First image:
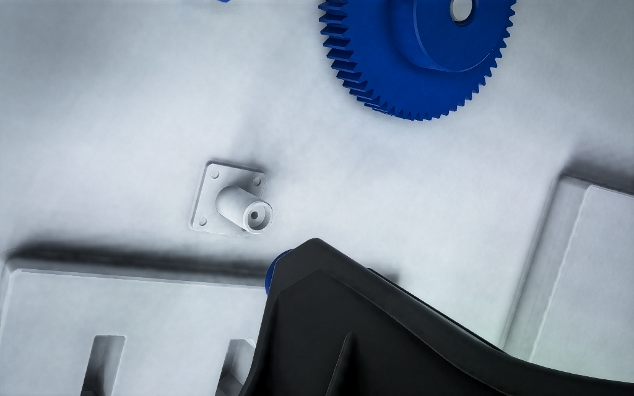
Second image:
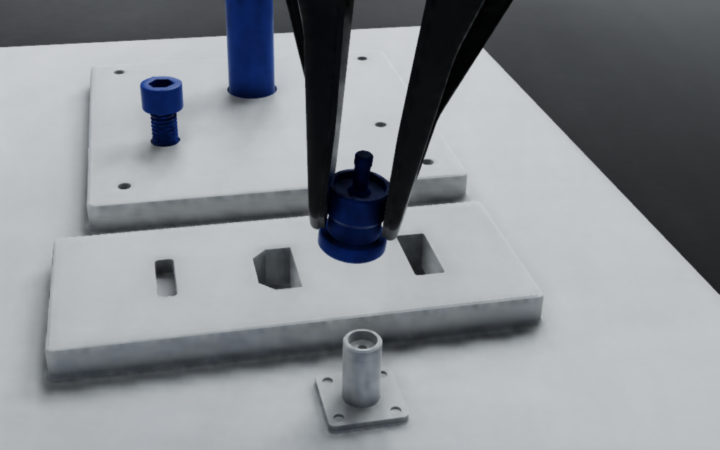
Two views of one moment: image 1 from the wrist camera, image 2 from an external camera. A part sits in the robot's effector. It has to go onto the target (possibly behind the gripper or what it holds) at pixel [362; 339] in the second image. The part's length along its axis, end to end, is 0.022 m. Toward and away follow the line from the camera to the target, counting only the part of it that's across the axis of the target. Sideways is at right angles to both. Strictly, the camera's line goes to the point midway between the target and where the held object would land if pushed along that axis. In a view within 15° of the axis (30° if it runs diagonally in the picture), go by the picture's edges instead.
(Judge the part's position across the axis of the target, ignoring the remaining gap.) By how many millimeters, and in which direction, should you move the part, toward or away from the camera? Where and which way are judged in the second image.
8.1 mm toward the camera
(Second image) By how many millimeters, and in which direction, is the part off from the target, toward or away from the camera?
8.1 mm away from the camera
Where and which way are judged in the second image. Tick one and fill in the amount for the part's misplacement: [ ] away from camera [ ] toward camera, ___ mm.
Away from camera, 8.1 mm
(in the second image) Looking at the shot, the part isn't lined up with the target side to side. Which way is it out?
Left
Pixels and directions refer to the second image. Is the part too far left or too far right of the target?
left
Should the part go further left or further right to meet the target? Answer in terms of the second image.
right
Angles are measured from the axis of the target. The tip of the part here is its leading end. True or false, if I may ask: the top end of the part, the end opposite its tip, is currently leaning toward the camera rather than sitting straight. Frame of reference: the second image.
True
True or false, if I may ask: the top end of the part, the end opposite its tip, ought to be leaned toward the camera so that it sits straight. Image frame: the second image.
False
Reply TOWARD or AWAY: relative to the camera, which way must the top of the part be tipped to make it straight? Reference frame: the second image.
AWAY
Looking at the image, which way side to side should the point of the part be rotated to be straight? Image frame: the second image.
Right
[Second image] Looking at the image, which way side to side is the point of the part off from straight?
Left
